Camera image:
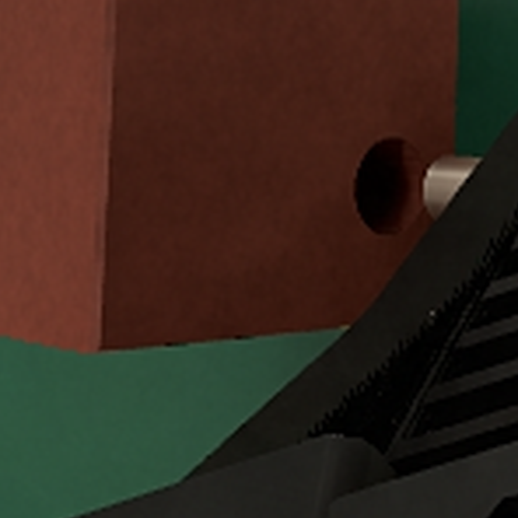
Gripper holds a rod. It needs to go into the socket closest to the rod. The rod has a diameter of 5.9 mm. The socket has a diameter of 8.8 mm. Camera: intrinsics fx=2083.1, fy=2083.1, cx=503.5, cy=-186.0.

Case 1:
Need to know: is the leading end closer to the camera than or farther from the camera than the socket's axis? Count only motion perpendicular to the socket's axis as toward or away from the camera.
farther

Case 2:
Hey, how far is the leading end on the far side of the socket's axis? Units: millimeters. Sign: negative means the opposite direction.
1.7

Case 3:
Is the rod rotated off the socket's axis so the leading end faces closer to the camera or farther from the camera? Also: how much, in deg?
closer, 1°

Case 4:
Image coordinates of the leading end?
[442, 189]

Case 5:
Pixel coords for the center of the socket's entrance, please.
[391, 186]

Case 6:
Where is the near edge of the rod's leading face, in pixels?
[418, 186]

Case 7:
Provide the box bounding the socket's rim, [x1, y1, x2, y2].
[354, 137, 426, 235]

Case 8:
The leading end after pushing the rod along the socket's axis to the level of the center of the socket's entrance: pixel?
[405, 185]

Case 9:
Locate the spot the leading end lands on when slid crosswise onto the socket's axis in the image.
[428, 189]
